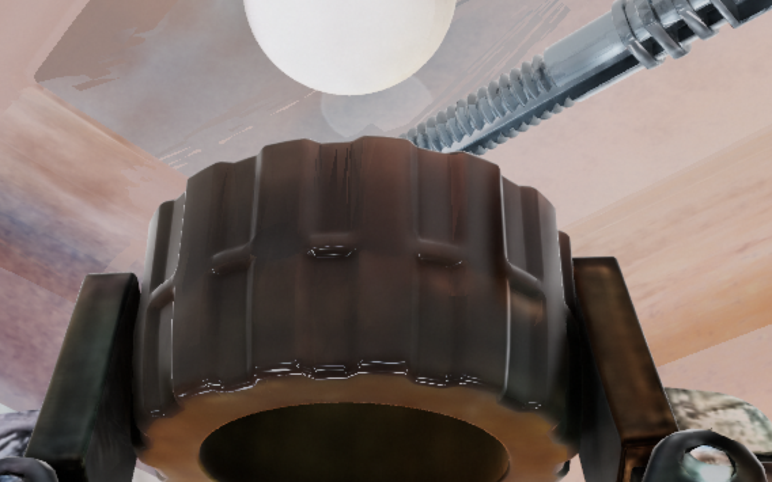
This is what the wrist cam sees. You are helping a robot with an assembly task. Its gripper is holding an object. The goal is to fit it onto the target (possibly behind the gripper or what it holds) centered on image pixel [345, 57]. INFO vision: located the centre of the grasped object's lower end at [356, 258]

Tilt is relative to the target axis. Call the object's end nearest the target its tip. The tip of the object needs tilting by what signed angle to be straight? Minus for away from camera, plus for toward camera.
-7°

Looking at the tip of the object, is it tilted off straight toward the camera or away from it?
Toward

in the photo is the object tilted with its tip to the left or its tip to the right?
left

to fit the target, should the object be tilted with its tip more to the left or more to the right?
right

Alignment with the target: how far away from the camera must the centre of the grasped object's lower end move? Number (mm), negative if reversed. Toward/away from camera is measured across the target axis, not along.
-9.1

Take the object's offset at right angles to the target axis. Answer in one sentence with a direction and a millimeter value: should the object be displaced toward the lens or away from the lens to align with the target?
It should be displaced 9.1 mm toward the lens.
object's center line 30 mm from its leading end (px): [353, 453]
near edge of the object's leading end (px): [367, 129]
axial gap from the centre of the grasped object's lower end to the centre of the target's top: 33.9 mm
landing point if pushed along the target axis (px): [364, 99]
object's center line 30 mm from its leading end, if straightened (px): [348, 440]
